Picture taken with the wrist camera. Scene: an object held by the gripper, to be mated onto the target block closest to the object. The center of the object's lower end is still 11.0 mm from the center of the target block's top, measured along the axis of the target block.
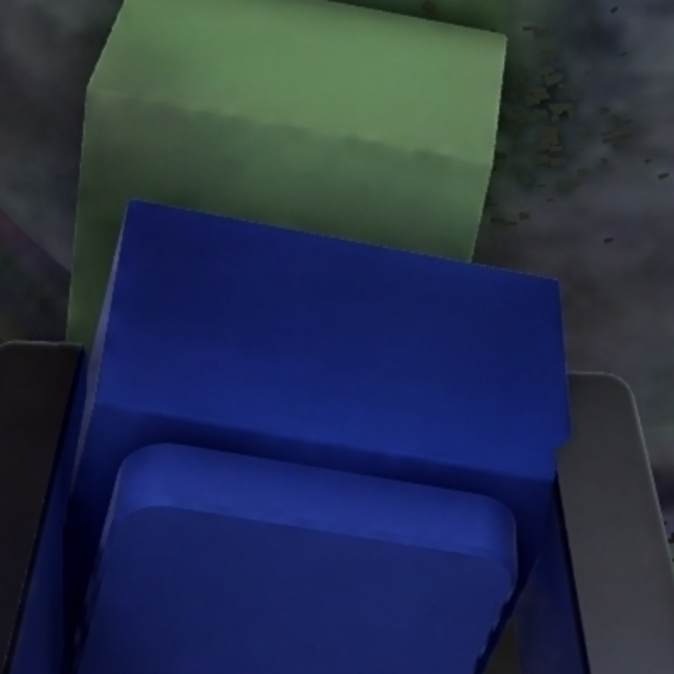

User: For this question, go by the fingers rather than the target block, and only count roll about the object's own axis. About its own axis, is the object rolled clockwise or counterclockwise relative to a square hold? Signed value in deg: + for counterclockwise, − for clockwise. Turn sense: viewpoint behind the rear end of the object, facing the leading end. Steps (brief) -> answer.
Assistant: Across its leading end, its midline runs from (92, 346) to (500, 417)
Square in the fingers, that would run from (90, 370) to (507, 395)
So it's rolled about 10° clockwise
Answer: -10
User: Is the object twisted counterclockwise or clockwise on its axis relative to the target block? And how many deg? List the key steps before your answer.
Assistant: Across its leading end, its midline runs from (92, 346) to (500, 417)
Matched to the target block, that would run from (90, 361) to (505, 403)
So it's rolled about 6° clockwise
Answer: 6 deg clockwise
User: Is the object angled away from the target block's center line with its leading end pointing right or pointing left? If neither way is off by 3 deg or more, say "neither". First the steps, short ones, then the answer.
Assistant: Leading end at (300, 382)
20 mm back along its center line: (286, 604)
If it were straight, that would be at (258, 578)
The difference has a component of 33.5 px right
At about 14.79 px/mm, that's 33.5 / 14.79 = 2.3 mm
Its rear end leans asin(2.3 / 20) = 7° that way, so its leading end points left
Answer: Left
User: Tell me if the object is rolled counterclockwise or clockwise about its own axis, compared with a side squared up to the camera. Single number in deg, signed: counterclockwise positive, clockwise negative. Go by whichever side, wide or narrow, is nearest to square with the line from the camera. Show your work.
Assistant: Across its leading end, its midline runs from (92, 346) to (500, 417)
Square to the camera, that would run from (90, 371) to (507, 393)
So it's rolled about 10° clockwise
Answer: -10
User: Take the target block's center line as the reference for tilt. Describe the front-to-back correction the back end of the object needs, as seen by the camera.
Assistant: Leaning toward the camera
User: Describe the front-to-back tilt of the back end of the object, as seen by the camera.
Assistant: Leaning away from the camera
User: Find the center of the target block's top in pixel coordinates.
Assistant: (266, 285)
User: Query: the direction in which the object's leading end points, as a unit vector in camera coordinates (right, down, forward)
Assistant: [-0.02, -0.63, 0.78]
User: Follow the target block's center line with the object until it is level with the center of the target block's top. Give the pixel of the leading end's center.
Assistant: (320, 292)
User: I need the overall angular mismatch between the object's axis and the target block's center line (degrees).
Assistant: 9
